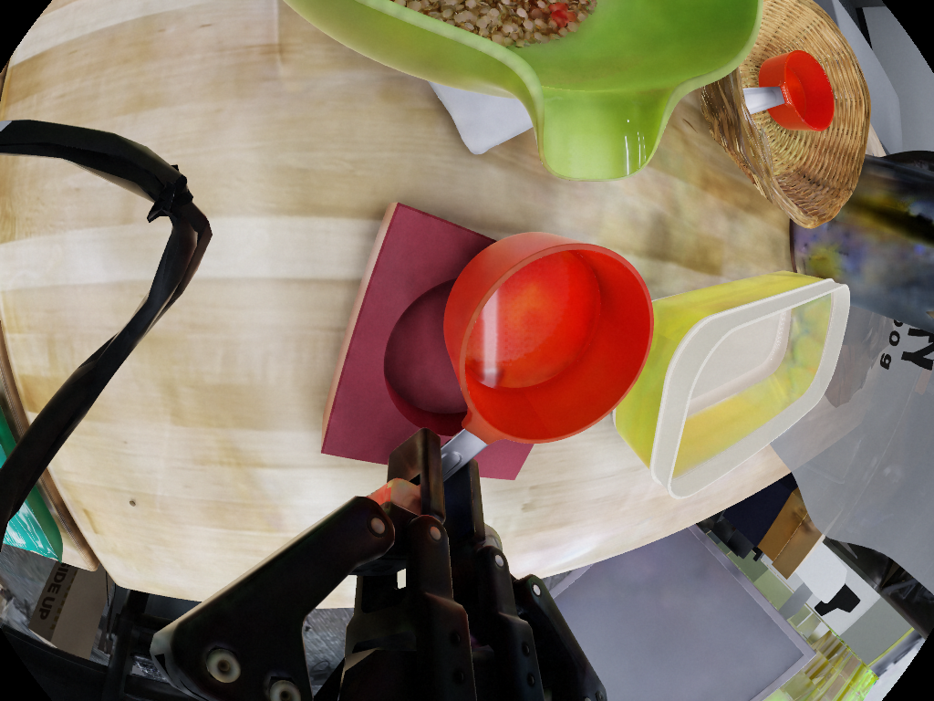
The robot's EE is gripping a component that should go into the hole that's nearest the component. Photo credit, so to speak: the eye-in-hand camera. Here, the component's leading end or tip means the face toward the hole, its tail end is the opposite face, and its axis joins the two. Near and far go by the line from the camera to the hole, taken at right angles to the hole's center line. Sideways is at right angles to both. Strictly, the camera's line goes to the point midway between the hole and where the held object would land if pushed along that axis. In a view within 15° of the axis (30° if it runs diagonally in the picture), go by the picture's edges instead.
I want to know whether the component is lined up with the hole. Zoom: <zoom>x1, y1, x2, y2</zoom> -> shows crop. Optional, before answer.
<zoom>320, 20, 760, 460</zoom>
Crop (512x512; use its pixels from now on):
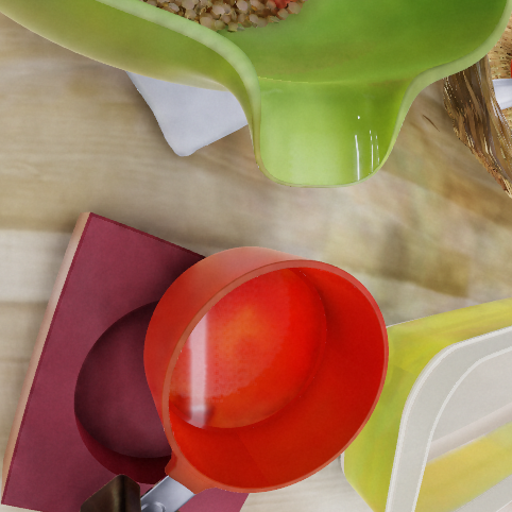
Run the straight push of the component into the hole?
Not yet. Swing the component's tail end 4 deg up in the image, pivoting on its leading end. Shift the component 29.1 mm down in the image and 2.4 mm closer to the camera. Then push it straight in.
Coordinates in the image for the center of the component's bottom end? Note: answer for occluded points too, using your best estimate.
[243, 347]
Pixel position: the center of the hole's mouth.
[177, 399]
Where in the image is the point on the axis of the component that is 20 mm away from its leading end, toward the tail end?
[267, 370]
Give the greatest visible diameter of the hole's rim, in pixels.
203
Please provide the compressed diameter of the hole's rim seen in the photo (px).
176
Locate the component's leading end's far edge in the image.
[295, 402]
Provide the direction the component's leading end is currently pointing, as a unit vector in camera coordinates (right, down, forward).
[-0.24, -0.42, 0.87]
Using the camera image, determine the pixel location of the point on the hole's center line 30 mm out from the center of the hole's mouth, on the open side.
[208, 439]
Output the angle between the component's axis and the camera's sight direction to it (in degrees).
31
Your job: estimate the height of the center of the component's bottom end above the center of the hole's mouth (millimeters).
5.0
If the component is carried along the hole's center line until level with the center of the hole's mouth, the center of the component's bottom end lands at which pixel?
[236, 343]
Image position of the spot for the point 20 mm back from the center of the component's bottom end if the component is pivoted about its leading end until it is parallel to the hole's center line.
[271, 366]
